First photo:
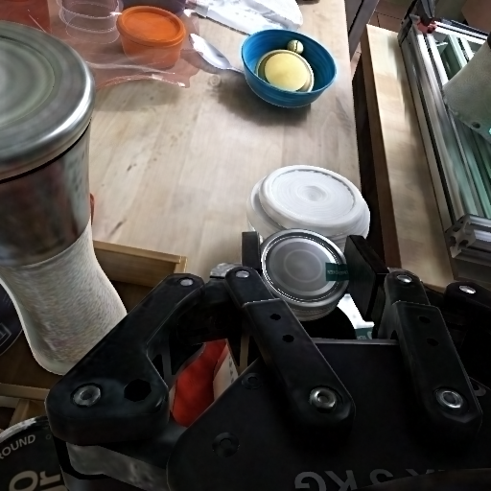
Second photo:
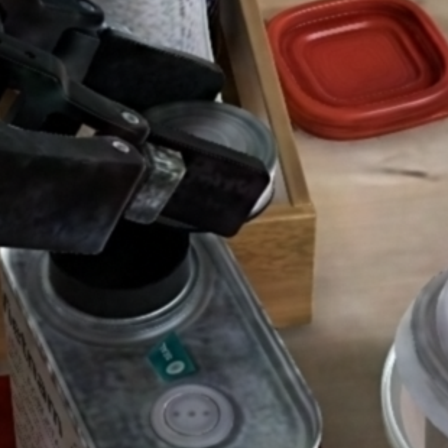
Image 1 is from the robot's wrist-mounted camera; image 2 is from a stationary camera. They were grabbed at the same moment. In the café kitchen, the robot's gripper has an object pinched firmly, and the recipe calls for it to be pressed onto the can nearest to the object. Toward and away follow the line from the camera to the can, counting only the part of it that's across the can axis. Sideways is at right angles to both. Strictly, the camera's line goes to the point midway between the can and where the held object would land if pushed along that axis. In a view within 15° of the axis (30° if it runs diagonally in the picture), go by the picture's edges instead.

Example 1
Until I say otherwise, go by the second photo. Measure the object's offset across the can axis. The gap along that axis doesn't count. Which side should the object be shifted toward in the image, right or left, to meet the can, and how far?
Left, 21.0 mm
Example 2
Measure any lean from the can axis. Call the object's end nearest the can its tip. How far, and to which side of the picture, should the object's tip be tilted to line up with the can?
2° to the right
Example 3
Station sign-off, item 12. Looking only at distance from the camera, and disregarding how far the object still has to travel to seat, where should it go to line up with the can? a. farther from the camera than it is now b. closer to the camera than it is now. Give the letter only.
b
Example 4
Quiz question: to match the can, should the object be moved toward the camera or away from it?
Toward it
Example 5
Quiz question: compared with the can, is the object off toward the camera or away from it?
Away from it
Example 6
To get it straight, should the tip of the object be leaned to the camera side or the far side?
Lean it 6° to the far side.
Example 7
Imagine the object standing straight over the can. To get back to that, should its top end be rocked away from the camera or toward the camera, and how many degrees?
Toward the camera, 6 degrees.
